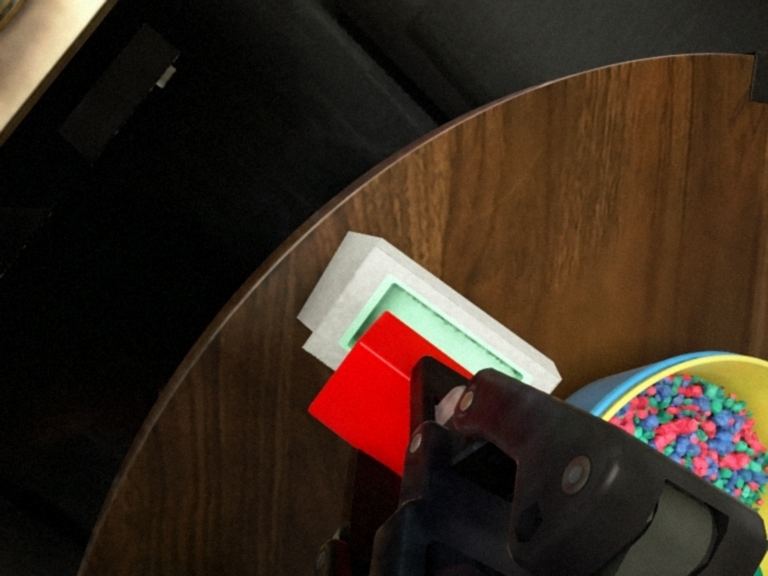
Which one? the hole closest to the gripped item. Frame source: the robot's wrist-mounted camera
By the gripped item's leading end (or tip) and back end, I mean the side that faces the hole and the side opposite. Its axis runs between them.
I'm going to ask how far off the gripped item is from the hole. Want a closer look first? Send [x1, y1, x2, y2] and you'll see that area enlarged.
[310, 230, 650, 570]
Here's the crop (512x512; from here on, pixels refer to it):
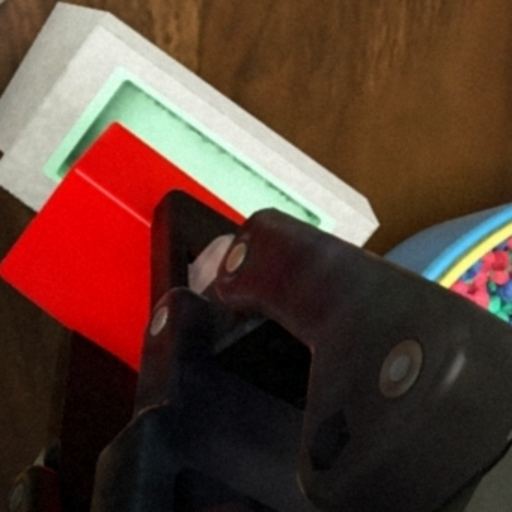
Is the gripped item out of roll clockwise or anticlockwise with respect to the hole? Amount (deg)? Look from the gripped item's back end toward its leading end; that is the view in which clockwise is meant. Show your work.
Across its leading end, its midline runs from [77, 168] to [304, 338]
Matched to the hole, that would run from [78, 167] to [303, 339]
So it's rolled about 1° anticlockwise
=> anticlockwise, 1°
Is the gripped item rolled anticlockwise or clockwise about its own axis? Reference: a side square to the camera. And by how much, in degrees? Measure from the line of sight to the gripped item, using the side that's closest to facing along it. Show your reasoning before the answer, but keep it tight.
Across its leading end, its midline runs from [77, 168] to [304, 338]
Square to the camera, that would run from [65, 191] to [320, 316]
So it's rolled about 12° clockwise
=> clockwise, 12°
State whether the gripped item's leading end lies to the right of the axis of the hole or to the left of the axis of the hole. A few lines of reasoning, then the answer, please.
Leading end at [190, 252], hole at [187, 196]
Gap along the axis ≈ 43.1 mm
Pushed straight in, it lands at [195, 196]
Its miss has a component of 7.6 px to the right
Scale that way ≈ 3.97 px/mm
Offset = 7.6 / 3.97 = 1.9 mm
=> right
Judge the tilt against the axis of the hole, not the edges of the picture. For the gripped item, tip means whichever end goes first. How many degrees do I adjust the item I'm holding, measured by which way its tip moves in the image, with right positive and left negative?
-9°
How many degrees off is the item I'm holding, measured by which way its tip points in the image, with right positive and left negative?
9°
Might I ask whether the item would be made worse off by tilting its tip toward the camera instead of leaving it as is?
Yes
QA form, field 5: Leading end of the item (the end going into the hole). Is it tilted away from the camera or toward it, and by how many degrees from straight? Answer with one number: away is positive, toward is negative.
-6°
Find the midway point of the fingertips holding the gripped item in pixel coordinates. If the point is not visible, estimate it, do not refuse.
[161, 284]
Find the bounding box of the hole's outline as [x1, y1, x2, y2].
[54, 76, 323, 312]
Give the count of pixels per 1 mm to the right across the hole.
4.0
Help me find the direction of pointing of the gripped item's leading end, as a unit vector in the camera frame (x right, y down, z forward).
[0.27, -0.26, 0.93]
